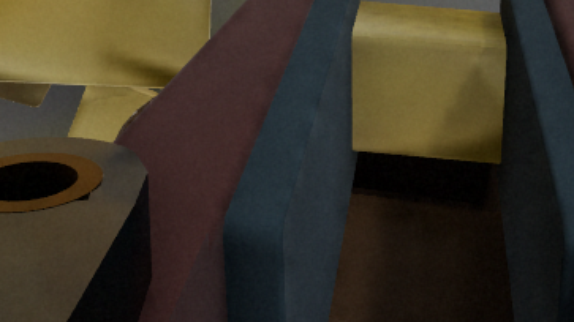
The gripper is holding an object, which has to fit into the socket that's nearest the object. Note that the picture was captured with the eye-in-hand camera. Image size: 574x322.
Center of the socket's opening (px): [404, 168]
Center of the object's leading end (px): [415, 134]
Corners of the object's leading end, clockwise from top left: [329, 104], [512, 121], [512, 168], [307, 150]
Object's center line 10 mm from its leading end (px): [422, 39]
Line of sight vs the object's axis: 68.8°
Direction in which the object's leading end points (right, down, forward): [-0.07, 0.92, 0.39]
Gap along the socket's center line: 7.8 mm
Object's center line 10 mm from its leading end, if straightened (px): [432, 43]
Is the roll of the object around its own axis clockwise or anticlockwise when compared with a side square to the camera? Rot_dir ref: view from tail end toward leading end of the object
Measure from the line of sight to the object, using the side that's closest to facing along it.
Clockwise
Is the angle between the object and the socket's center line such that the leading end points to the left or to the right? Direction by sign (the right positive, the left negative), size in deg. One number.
6.1
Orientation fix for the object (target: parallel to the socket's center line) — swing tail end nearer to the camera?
Yes
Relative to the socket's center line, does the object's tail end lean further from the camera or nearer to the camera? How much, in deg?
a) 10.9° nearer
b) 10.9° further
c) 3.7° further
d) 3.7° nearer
c
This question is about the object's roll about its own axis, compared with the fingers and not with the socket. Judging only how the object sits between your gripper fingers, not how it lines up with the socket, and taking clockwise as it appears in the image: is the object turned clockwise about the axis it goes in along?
Yes
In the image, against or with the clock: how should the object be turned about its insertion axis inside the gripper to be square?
against the clock
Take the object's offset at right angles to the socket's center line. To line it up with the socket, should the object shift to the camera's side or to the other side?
the other side
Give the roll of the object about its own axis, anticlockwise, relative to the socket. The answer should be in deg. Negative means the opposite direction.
-6.3
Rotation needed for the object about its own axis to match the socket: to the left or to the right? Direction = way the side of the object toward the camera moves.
Right
